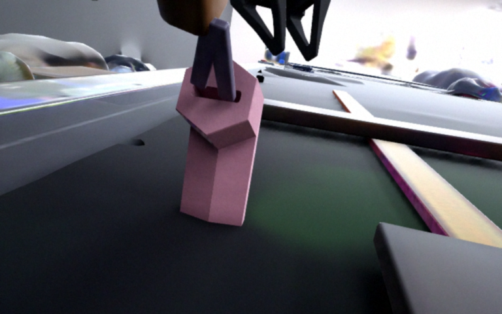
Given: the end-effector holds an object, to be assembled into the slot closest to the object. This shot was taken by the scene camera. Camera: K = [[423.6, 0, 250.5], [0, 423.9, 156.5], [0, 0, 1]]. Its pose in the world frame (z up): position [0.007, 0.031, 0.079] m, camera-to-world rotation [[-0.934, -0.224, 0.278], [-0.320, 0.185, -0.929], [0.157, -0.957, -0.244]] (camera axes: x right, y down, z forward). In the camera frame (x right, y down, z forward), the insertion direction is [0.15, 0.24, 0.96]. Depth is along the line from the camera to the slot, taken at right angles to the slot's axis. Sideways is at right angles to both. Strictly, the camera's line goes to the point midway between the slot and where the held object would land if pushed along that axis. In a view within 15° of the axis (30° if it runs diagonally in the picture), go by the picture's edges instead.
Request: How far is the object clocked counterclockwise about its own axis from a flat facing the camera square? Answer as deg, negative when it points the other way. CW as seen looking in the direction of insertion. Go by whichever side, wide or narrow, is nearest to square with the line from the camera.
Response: -29
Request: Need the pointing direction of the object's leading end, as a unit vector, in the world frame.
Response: [0.24, -0.81, -0.53]
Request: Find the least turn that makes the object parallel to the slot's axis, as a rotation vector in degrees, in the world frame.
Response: [-7, 4, -9]
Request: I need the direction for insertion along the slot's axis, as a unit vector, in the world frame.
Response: [0.07, -0.90, -0.44]
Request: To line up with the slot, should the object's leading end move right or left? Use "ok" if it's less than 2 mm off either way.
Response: ok
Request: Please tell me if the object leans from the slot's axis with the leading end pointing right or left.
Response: Left
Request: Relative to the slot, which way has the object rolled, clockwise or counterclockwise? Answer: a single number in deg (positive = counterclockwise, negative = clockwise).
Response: -11
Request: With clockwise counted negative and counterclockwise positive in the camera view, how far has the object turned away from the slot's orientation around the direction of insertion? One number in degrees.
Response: -11°
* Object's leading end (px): [213, 91]
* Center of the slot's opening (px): [216, 93]
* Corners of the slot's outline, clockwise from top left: [193, 84], [242, 91], [239, 103], [190, 95]
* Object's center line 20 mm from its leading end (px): [211, 61]
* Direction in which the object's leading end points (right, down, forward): [-0.05, 0.31, 0.95]
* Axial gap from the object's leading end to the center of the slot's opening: 3.3 mm
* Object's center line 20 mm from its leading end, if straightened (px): [198, 66]
